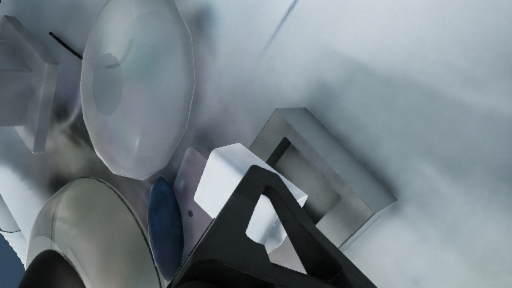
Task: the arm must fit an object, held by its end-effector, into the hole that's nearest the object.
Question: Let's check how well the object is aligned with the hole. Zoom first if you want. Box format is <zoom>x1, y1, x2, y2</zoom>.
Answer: <zoom>170, 78, 380, 288</zoom>
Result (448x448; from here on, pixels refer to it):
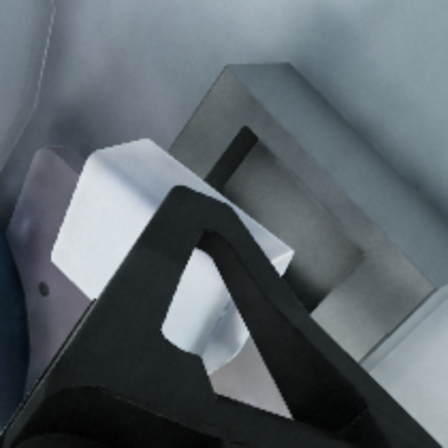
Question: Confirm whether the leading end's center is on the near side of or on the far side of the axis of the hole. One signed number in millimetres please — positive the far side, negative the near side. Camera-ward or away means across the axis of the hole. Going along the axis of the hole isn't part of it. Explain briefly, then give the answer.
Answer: Leading end at (194, 243), hole at (266, 230)
Gap along the axis ≈ 26.2 mm
Pushed straight in, it lands at (255, 224)
Its miss has a component of 8.3 px to the far side
Scale that way ≈ 3.06 px/mm
Offset = 8.3 / 3.06 = 2.7 mm
So: 2.7
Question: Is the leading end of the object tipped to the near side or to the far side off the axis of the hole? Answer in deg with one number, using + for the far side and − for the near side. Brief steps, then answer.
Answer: Leading end at (194, 243)
10 mm back along its center line: (168, 254)
If it were straight, that would be at (167, 251)
The difference has a component of 0.5 px to the near side
At about 3.18 px/mm, that's 0.5 / 3.18 = 0.2 mm
Its rear end leans asin(0.2 / 10) = 1° that way, so its leading end points to the far side
So: 1
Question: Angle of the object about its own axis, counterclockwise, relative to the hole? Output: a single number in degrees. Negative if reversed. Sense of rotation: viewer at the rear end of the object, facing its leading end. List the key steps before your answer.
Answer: Across its leading end, its midline runs from (128, 188) to (266, 303)
Matched to the hole, that would run from (134, 177) to (258, 314)
So it's rolled about 10° counterclockwise
So: 10
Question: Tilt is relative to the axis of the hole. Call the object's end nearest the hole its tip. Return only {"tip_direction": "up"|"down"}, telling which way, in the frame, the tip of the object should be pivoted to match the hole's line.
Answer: {"tip_direction": "down"}
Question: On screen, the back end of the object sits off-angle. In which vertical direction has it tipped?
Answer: Down
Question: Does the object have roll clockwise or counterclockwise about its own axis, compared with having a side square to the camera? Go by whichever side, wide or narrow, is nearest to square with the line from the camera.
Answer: Counterclockwise
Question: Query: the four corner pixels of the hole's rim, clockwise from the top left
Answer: (245, 122), (366, 253), (286, 339), (181, 210)
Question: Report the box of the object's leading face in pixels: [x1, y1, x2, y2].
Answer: [108, 135, 296, 353]
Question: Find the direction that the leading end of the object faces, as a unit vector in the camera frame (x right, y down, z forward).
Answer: [0.60, -0.17, 0.78]
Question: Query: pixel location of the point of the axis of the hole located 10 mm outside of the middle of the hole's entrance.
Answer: (244, 237)
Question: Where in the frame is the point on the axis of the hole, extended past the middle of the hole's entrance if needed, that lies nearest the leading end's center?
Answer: (205, 249)
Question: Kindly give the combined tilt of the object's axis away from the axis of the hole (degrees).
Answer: 5°
